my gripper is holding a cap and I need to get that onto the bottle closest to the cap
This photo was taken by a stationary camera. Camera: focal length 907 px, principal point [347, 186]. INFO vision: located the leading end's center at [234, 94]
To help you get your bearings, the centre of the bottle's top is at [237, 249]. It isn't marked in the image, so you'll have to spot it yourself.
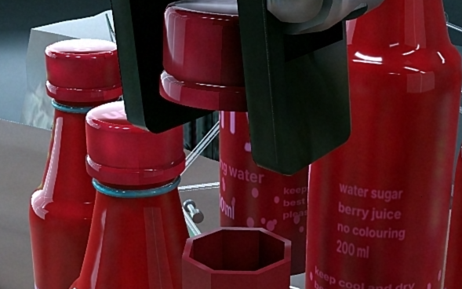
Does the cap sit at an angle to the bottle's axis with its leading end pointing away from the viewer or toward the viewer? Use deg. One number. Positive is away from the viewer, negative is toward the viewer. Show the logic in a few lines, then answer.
If it were straight, the cap would be seen about 74° from end-on
It's seen about 78° from end-on
Its top leans 78 - 74 = 4° away from the viewer, so its leading end points toward the viewer
So: -4
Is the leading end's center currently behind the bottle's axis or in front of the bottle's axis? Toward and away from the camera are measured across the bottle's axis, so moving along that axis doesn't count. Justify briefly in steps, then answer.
Leading end at [234, 94], bottle at [237, 249]
Gap along the axis ≈ 33.3 mm
Pushed straight on, it lands at [234, 246]
Its miss has a component of 3.4 px away from the viewer
Scale that way ≈ 2.06 px/mm
Offset = 3.4 / 2.06 = 1.7 mm
So: Behind
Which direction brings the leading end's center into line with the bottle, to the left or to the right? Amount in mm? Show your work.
Leading end at [234, 94], bottle at [237, 249]
Gap along the axis ≈ 33.3 mm
Pushed straight on, it lands at [234, 246]
Its miss has a component of 3.7 px to the left
Scale that way ≈ 4.75 px/mm
Offset = 3.7 / 4.75 = 0.8 mm
So: Right, 0.8 mm
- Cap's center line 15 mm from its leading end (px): [237, 18]
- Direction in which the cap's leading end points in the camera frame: [-0.07, 0.95, 0.30]
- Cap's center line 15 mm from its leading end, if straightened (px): [234, 19]
